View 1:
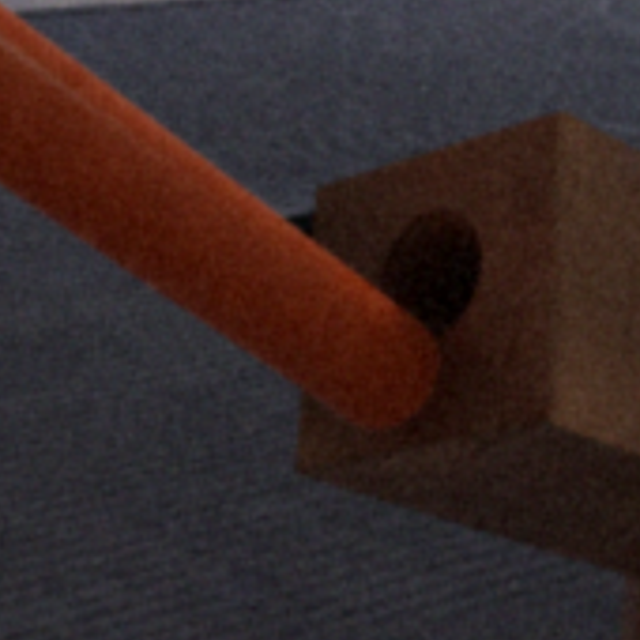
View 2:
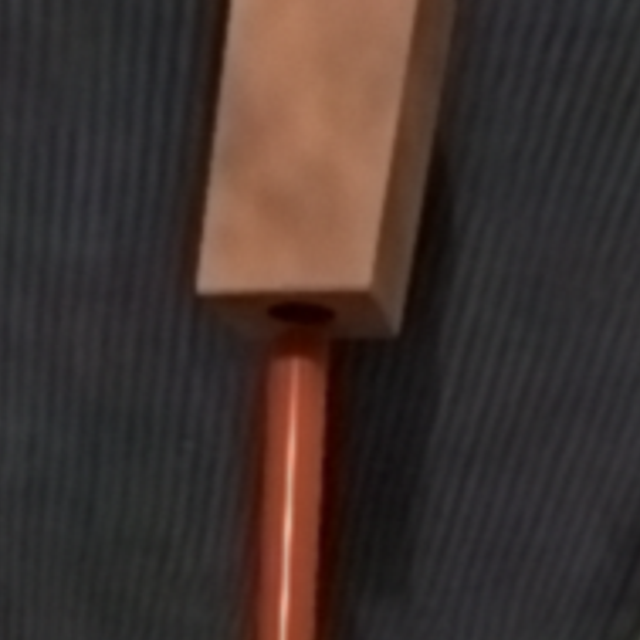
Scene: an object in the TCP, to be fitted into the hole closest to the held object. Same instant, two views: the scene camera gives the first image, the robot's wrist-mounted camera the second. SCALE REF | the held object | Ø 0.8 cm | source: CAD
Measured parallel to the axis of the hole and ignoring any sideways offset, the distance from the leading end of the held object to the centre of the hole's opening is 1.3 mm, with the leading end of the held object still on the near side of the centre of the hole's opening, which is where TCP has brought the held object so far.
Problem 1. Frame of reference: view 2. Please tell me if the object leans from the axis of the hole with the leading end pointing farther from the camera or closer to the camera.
Farther
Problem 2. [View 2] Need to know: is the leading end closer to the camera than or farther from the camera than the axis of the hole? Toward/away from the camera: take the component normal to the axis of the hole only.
Farther
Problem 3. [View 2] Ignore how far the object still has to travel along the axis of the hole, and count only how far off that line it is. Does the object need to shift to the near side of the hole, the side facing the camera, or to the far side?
near
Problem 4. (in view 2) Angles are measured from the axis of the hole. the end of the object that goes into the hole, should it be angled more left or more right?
right
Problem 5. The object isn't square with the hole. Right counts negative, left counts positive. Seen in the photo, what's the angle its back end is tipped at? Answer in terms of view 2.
-6°
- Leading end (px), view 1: (389, 375)
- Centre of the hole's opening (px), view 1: (428, 274)
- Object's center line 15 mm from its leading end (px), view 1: (254, 278)
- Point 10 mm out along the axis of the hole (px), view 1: (323, 231)
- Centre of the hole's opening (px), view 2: (301, 313)
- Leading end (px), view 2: (299, 339)
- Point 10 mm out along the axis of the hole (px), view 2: (288, 395)
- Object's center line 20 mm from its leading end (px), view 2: (292, 485)
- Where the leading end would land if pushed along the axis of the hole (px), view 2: (300, 328)
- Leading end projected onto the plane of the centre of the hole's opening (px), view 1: (403, 380)
